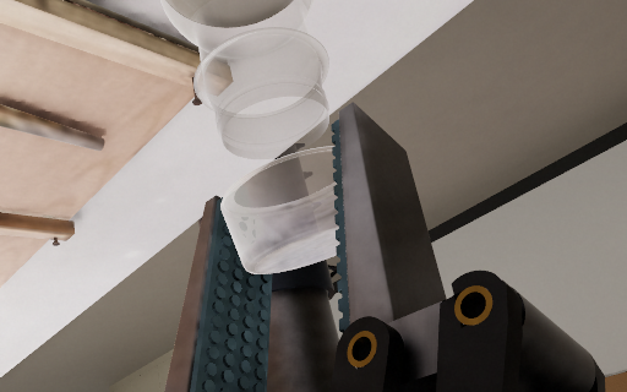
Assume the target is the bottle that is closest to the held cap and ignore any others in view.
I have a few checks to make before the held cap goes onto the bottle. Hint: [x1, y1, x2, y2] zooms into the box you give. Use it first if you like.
[160, 50, 410, 300]
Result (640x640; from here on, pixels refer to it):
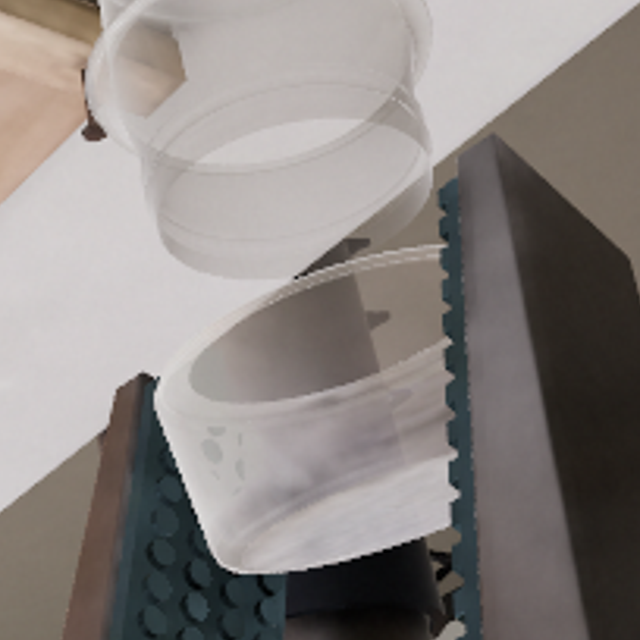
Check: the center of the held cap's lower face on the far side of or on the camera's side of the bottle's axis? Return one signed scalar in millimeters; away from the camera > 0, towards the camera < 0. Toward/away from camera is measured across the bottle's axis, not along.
0
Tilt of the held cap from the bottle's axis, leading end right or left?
left
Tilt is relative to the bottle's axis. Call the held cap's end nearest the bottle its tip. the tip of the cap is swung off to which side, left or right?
left
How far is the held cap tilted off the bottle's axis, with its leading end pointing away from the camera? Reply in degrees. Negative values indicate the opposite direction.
-7
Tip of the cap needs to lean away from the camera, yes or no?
Yes
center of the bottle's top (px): [292, 183]
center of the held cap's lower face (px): [340, 337]
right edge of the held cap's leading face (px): [524, 275]
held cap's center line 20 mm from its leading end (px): [400, 508]
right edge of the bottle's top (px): [434, 147]
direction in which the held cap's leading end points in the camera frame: [-0.32, -0.90, 0.29]
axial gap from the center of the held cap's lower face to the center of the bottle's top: 21 mm
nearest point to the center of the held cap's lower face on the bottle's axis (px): [332, 340]
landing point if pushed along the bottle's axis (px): [300, 179]
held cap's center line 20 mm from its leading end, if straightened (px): [383, 506]
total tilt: 9°
